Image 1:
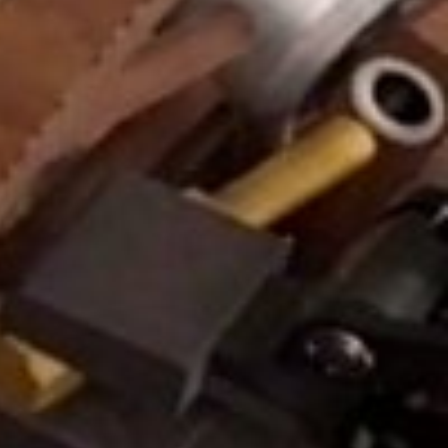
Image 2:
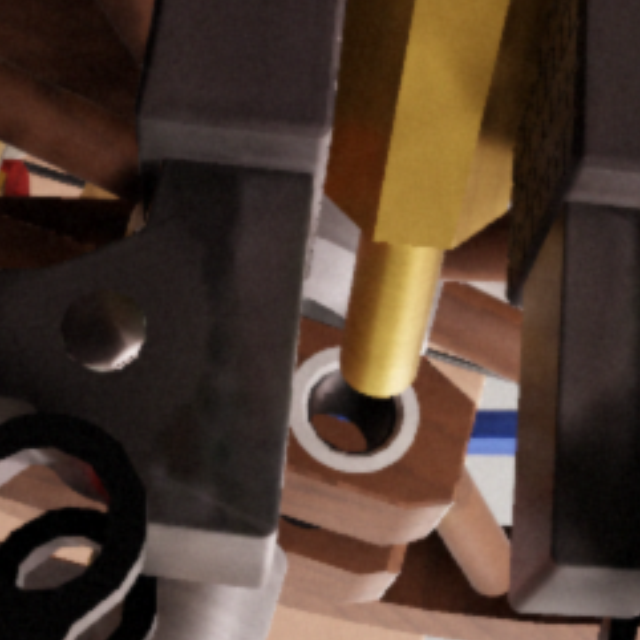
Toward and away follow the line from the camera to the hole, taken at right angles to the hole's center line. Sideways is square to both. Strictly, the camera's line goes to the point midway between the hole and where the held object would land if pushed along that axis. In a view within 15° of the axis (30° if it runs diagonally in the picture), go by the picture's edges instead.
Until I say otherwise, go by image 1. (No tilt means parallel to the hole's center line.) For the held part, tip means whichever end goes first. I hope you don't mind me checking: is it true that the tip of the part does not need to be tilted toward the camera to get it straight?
Yes
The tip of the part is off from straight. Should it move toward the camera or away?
away
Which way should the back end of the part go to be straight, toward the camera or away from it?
Toward the camera, by 8°.
